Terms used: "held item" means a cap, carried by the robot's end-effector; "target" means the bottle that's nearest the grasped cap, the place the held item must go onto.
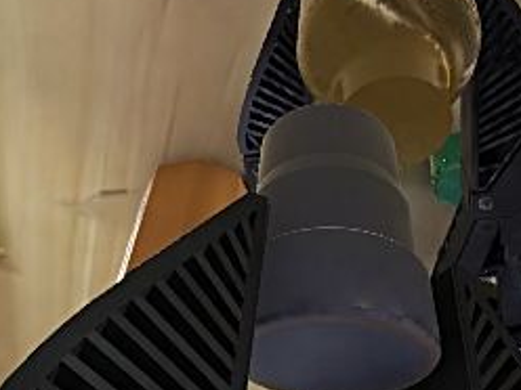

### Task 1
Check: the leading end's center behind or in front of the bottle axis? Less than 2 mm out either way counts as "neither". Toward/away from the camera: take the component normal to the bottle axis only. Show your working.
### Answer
Leading end at x=327, y=156, bottle at x=394, y=125
Gap along the axis ≈ 14.6 mm
Pushed straight on, it lands at x=329, y=110
Its miss has a component of 19.7 px toward the viewer
Scale that way ≈ 3.82 px/mm
Offset = 19.7 / 3.82 = 5.2 mm
Final answer: In front
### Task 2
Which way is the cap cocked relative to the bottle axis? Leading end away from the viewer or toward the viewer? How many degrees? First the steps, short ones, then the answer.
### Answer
If it were straight, the cap would be seen about 41° from end-on
It's seen about 45° from end-on
Its rear end leans 45 - 41 = 4° away from the viewer, so its leading end points toward the viewer
Final answer: Toward, 4°
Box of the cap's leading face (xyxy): [261, 101, 394, 200]
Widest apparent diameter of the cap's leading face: 134 px
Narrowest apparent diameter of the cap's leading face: 99 px
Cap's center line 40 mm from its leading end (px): x=327, y=338
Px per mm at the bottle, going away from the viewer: 3.7
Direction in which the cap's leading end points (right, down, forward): [0.04, -0.83, 0.55]
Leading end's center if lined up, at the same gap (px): x=398, y=171
